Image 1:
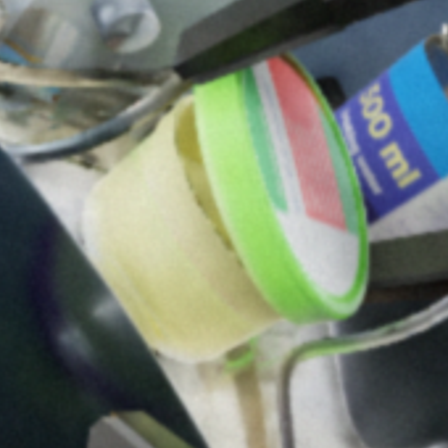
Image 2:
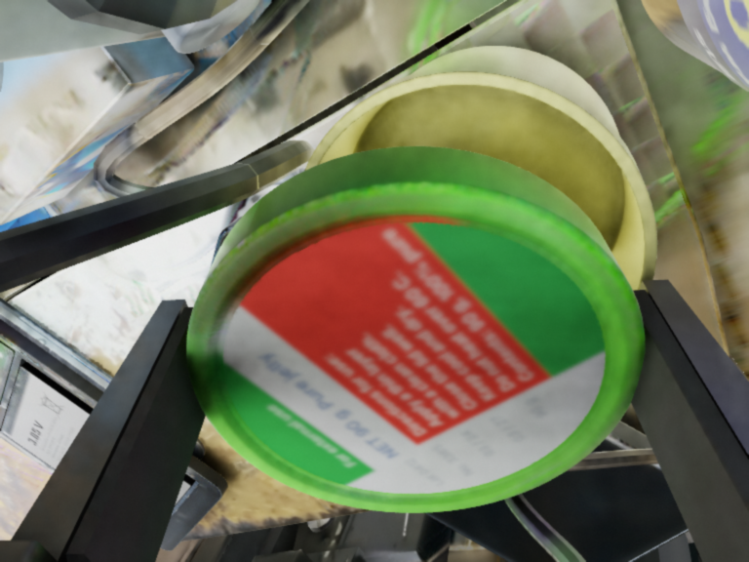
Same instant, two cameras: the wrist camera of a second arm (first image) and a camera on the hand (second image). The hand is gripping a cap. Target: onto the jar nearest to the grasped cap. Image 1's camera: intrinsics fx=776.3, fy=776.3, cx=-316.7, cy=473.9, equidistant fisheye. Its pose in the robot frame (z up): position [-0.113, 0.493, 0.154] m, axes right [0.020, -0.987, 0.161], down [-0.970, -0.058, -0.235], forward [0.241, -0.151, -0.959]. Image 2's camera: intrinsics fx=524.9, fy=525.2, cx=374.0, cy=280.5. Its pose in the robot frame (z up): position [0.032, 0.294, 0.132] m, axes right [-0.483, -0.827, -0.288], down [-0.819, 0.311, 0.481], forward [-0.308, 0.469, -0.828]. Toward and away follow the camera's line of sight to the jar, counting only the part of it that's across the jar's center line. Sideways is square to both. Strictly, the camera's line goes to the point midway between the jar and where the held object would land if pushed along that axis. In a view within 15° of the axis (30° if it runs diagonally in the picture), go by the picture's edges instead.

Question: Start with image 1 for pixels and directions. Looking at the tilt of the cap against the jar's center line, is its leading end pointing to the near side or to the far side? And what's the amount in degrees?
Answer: 2° to the near side

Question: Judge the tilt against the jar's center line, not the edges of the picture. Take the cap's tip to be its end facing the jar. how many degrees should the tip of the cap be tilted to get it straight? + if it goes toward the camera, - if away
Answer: -2°

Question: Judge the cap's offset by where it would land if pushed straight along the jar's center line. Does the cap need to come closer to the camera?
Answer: No.

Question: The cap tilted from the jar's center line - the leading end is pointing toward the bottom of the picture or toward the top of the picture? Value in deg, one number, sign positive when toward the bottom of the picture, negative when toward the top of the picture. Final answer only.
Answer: -16

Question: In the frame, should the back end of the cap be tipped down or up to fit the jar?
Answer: up

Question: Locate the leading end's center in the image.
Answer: [274, 182]

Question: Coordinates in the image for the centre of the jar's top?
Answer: [261, 194]

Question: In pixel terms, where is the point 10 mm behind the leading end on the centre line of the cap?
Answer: [306, 172]

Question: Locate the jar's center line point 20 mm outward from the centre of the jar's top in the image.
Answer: [311, 157]

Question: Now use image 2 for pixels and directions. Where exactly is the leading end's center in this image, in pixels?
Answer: [409, 339]

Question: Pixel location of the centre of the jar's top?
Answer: [457, 262]

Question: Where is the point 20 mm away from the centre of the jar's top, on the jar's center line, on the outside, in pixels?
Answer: [436, 322]

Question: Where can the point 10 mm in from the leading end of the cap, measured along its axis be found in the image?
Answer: [410, 381]

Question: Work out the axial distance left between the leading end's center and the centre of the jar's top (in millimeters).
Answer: 11.7

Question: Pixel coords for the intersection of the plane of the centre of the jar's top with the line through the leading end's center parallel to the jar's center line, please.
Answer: [423, 305]

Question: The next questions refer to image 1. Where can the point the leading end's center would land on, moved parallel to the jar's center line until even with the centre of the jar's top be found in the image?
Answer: [243, 204]
